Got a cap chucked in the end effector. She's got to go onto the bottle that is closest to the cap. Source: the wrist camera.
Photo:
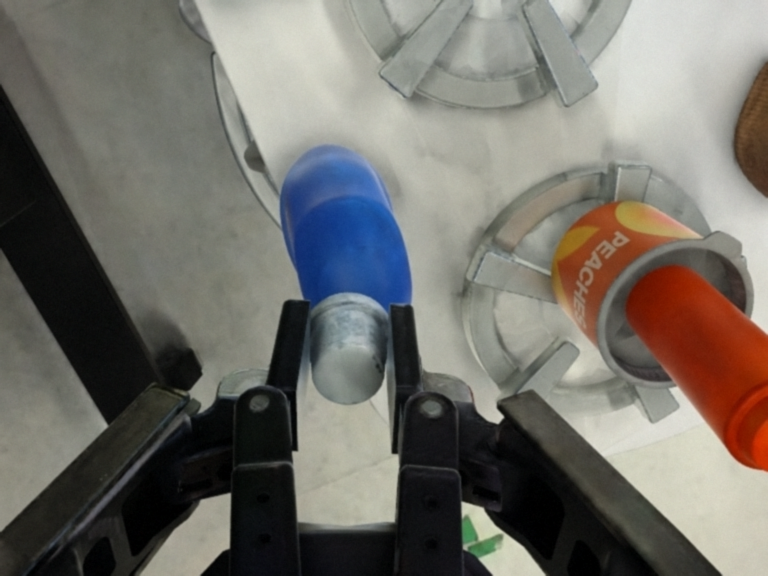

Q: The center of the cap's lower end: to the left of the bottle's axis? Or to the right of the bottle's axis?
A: Left
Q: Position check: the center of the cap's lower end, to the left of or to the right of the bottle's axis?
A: Left
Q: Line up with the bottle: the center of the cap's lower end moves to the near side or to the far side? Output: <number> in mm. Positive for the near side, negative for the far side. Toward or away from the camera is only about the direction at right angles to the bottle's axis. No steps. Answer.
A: -4.4
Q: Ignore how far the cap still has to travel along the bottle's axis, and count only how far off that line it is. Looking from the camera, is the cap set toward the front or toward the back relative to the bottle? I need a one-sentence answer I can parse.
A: It is set toward the front.
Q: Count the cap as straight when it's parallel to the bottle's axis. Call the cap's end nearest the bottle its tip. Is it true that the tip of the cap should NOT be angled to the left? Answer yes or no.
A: no
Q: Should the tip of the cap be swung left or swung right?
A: It should be swung left.
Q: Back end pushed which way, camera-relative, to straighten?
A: Toward the camera.
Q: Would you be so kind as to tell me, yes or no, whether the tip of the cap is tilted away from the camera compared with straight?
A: No
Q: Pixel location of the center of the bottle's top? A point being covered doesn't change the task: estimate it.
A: (362, 303)
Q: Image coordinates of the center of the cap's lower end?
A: (348, 331)
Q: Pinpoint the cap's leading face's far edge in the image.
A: (358, 367)
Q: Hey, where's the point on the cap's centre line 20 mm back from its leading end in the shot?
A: (348, 367)
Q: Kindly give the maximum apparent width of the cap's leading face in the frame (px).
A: 87 px
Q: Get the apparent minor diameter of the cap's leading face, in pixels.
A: 76 px
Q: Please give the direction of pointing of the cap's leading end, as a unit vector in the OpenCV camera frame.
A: [-0.04, -0.42, 0.91]
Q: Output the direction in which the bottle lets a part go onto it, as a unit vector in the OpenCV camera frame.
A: [-0.13, -0.33, 0.93]
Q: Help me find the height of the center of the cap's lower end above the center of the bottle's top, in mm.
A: 30.3 mm
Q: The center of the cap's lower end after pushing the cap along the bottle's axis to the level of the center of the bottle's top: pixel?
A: (340, 295)
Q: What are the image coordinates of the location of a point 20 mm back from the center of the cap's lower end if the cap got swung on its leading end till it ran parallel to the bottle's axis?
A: (355, 360)
